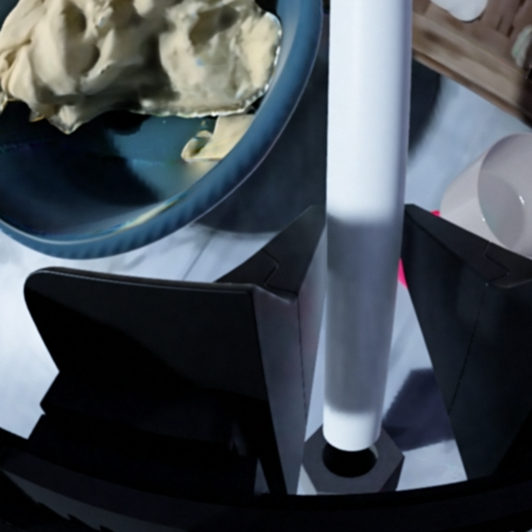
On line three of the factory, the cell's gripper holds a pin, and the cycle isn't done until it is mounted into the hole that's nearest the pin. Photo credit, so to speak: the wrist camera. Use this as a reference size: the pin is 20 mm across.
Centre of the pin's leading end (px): (351, 430)
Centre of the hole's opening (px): (349, 455)
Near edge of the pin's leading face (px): (350, 451)
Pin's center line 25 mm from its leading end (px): (355, 384)
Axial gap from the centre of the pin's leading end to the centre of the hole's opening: 29.4 mm
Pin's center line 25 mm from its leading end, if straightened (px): (353, 389)
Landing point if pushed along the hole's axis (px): (350, 466)
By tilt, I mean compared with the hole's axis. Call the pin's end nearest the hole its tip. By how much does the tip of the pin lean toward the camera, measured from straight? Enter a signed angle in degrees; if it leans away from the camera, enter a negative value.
5.7°
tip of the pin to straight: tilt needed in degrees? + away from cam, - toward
+5.7°
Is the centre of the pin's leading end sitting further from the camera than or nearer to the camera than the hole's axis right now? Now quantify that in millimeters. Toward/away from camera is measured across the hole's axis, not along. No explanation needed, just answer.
6.0 mm nearer
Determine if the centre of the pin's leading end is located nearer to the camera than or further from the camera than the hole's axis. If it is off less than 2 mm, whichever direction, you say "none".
Nearer
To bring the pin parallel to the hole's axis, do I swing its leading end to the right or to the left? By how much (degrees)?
1.3° right
